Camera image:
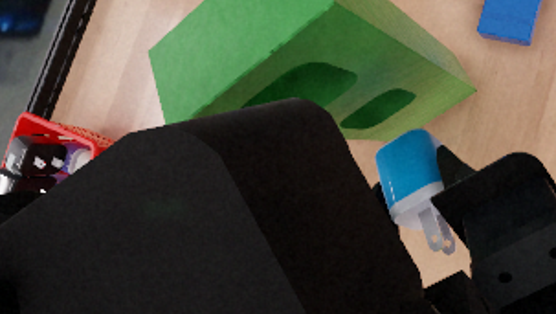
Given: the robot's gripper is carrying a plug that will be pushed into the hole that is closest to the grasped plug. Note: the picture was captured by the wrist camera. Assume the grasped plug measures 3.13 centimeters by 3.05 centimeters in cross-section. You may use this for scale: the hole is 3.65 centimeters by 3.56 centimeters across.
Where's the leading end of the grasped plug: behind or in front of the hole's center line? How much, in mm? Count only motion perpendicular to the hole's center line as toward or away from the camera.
Unclear from this view: somewhere between 2.0 mm in front and 11.0 mm behind. I'd look again from closer, or from another side.

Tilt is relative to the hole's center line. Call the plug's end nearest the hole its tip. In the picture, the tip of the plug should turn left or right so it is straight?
left

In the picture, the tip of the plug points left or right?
right

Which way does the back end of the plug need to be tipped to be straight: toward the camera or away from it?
The back end needs to be tipped away from the camera.

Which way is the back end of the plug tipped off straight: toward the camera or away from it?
The back end is tipped toward the camera.

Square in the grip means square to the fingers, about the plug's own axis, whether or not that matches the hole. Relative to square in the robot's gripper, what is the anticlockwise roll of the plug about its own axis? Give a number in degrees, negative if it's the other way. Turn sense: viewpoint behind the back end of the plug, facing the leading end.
2

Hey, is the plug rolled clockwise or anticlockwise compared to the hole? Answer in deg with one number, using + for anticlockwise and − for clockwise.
-2

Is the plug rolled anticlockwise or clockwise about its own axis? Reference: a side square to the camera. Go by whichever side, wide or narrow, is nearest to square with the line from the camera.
anticlockwise

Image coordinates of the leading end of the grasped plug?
(408, 147)

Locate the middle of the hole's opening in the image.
(379, 110)

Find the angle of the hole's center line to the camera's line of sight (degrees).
72°

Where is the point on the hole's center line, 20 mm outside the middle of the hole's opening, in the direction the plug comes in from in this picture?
(397, 146)

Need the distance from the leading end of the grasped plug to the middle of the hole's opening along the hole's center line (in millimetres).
21.5 mm

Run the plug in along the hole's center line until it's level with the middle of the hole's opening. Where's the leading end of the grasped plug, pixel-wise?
(389, 110)

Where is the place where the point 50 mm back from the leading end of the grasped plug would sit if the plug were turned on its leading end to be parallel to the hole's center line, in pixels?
(459, 247)

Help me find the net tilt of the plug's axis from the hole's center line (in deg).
21°
